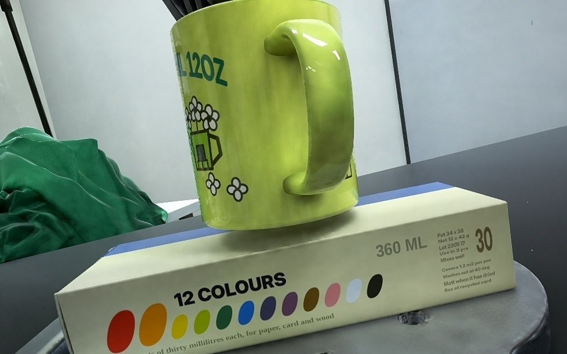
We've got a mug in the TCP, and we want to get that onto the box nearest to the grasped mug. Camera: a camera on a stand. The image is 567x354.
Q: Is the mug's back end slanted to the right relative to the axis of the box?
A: yes

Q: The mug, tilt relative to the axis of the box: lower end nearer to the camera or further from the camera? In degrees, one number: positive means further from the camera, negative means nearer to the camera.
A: -1
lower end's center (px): x=281, y=210
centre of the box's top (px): x=283, y=226
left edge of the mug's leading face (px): x=204, y=220
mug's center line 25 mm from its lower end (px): x=275, y=164
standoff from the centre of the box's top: 8.3 mm
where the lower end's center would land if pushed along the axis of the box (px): x=284, y=224
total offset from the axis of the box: 3.4 mm
